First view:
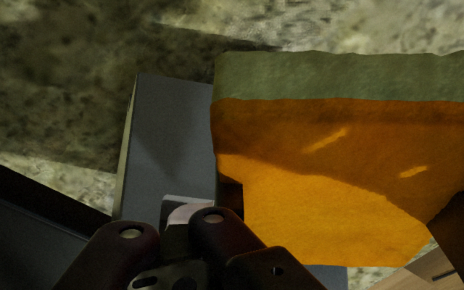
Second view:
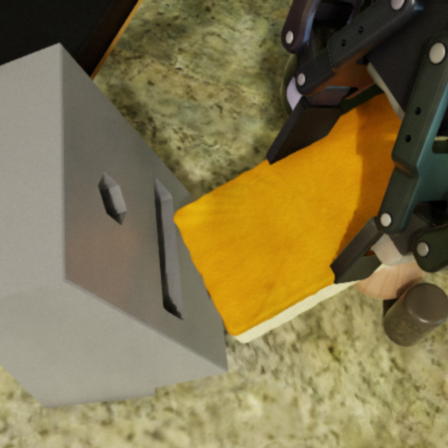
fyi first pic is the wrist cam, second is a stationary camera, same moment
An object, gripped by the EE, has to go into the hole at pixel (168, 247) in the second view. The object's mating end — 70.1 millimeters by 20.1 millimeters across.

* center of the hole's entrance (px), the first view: [242, 228]
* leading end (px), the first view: [315, 243]
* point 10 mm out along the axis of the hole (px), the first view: [249, 222]
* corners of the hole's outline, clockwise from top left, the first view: [162, 193], [318, 213], [320, 262], [157, 246]
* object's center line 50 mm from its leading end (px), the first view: [331, 197]
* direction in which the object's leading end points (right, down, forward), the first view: [0.04, 0.47, 0.88]
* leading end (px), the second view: [203, 279]
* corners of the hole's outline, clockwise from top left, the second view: [152, 173], [172, 194], [184, 322], [163, 308]
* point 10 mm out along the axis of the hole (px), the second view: [186, 241]
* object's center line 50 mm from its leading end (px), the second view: [299, 225]
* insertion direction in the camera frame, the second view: [-0.94, 0.24, 0.23]
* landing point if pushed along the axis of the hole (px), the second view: [164, 289]
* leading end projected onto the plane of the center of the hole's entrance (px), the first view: [297, 254]
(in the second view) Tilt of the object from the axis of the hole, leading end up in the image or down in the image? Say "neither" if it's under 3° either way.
down
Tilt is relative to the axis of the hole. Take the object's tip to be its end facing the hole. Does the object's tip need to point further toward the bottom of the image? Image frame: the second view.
No
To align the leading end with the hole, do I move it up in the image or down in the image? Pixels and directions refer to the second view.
up
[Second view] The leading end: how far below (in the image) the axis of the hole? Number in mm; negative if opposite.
19.0
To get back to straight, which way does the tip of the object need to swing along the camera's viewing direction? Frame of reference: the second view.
Away from the camera
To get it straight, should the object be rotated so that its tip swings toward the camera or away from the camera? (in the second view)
Away from the camera
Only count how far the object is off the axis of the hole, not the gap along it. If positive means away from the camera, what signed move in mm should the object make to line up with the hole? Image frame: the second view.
+19.5 mm
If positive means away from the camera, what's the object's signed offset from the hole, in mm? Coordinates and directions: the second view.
-19.5 mm
